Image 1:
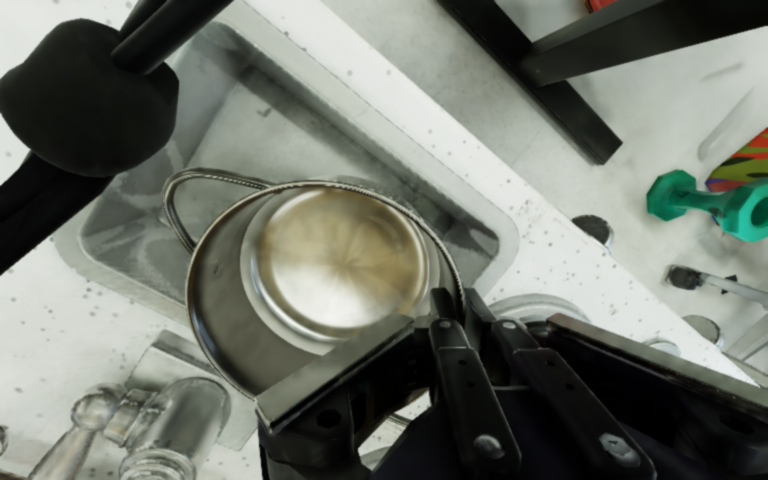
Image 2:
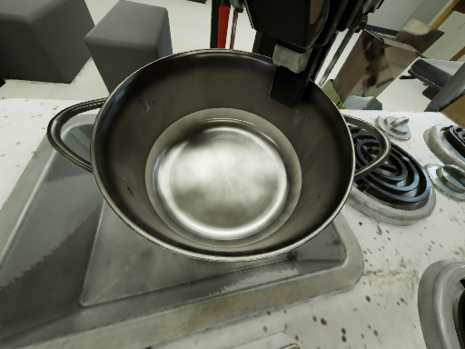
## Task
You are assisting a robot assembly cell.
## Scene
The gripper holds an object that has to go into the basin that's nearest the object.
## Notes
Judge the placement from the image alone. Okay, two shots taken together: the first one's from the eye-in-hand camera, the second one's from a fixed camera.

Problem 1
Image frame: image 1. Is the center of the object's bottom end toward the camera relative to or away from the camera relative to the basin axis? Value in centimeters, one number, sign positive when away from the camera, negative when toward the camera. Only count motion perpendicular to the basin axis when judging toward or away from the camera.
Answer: 0.8
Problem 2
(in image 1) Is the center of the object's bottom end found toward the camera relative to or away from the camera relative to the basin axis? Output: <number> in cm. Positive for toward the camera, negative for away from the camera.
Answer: -0.8
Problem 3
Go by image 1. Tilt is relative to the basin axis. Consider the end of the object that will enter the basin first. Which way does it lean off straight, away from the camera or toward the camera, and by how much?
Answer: Toward the camera, 4°
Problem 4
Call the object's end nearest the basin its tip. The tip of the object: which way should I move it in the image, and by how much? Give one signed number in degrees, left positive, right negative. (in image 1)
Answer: 8°
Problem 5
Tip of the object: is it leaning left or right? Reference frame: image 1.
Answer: Right.
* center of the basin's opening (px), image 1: (307, 244)
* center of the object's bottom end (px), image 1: (343, 265)
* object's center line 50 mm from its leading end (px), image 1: (329, 306)
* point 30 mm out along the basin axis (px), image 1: (302, 260)
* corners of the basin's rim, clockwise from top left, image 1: (204, 6), (508, 241), (375, 402), (70, 248)
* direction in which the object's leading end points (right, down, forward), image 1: [0.02, -0.34, 0.94]
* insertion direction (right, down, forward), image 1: [-0.13, -0.29, 0.95]
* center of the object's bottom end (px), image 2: (225, 172)
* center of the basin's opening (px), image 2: (196, 185)
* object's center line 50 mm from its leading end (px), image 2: (230, 135)
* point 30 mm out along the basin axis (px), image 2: (195, 164)
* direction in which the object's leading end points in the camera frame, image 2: [-0.10, 0.43, 0.90]
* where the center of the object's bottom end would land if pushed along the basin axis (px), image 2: (224, 179)
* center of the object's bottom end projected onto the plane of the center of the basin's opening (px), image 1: (342, 259)
